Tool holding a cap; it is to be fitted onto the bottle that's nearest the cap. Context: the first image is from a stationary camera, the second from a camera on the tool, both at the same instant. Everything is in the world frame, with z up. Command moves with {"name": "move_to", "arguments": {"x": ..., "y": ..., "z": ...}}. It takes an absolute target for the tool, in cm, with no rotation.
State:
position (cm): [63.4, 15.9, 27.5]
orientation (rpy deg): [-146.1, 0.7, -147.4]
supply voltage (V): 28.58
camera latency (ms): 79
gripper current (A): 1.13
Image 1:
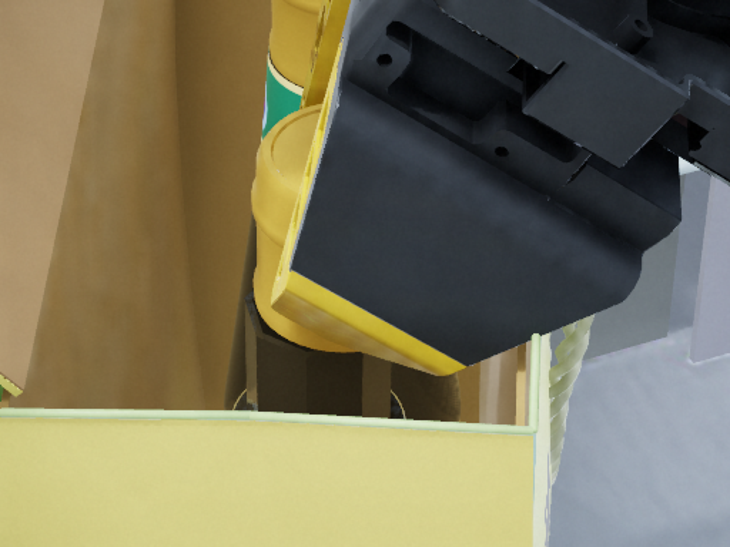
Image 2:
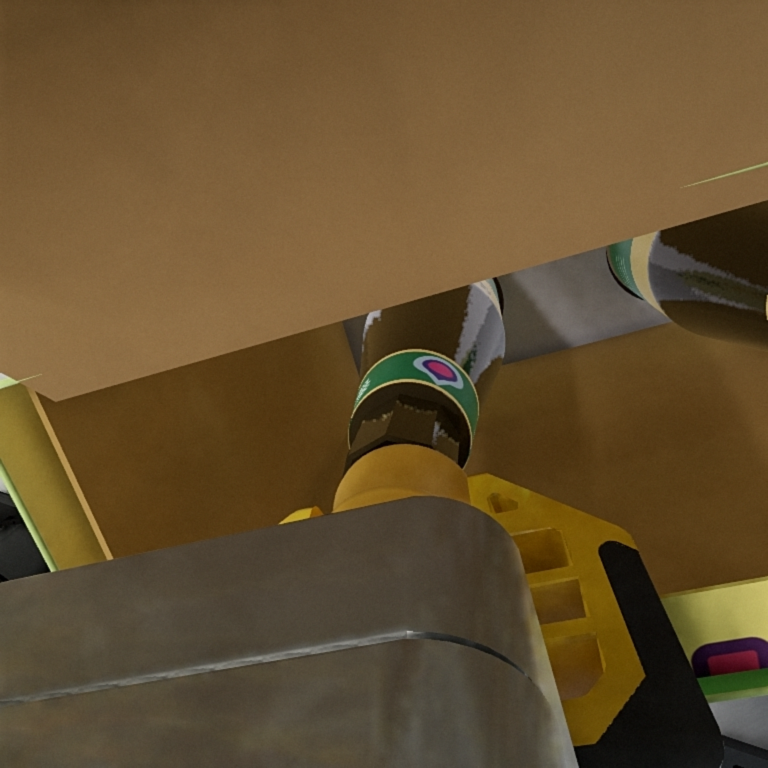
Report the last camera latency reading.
79 ms
